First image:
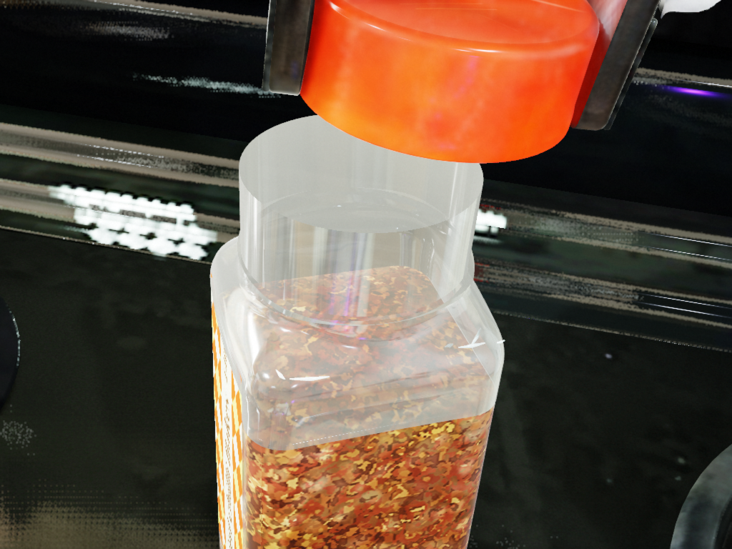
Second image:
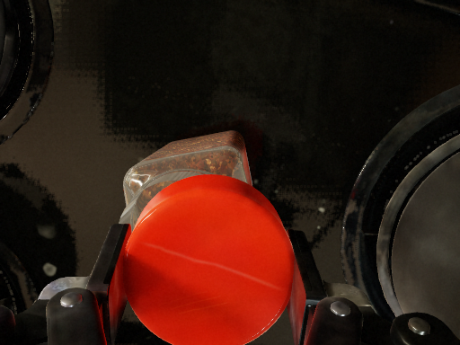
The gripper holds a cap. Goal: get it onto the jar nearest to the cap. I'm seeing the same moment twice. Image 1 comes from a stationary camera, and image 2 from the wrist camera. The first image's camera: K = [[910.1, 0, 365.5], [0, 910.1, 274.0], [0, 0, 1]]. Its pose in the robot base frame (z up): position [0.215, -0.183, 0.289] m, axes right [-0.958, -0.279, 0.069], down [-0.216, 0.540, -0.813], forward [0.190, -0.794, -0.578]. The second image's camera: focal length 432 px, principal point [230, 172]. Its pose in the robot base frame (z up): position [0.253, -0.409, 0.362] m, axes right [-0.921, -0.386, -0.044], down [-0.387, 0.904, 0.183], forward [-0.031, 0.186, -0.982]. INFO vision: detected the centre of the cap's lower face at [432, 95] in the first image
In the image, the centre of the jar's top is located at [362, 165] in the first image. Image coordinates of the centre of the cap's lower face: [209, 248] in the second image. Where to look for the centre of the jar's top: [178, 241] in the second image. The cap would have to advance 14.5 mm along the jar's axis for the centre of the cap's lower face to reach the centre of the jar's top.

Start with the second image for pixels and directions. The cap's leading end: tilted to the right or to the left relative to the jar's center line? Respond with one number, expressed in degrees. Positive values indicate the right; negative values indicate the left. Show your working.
Leading end at [209, 248]
20 mm back along its center line: [208, 271]
If it were straight, that would be at [203, 270]
The difference has a component of 5.0 px to the right
At about 3.14 px/mm, that's 5.0 / 3.14 = 1.6 mm
Its rear end leans asin(1.6 / 20) = 5° that way, so its leading end points to the left
So: -5

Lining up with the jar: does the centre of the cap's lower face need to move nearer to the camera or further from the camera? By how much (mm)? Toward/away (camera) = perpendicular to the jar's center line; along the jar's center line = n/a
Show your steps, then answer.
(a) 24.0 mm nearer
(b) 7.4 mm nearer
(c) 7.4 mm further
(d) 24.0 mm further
The second image: leading end at [209, 248], jar at [178, 241]
The first image: leading end at [432, 95], jar at [362, 165]
Let g be the gap along the axis, d the offset away from the second image's camera, and s the offset to the right in the second image
s ≈ 11.9 mm
In the second image it looks -2.5 mm out along the axis: 0.37 g + 0.93 d - 0.08 s = -2.5
In the first image it looks 15.1 mm out along the axis: 0.88 g - 0.47 d - 0.1 s = 15.1
Solving: g = 14.5 mm, d = -7.4 mm
So: c

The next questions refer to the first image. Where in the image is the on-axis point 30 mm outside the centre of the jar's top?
[372, 24]

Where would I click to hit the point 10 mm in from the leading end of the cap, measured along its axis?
[442, 48]

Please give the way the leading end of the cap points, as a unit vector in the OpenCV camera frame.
[-0.15, 0.80, 0.58]

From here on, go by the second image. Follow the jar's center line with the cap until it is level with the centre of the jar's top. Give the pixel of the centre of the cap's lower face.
[212, 235]

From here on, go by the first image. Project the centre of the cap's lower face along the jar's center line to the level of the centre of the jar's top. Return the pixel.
[425, 159]

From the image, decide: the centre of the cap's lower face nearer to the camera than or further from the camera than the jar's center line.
Further

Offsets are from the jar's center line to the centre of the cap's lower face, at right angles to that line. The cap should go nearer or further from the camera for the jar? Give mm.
Nearer, 5.4 mm.
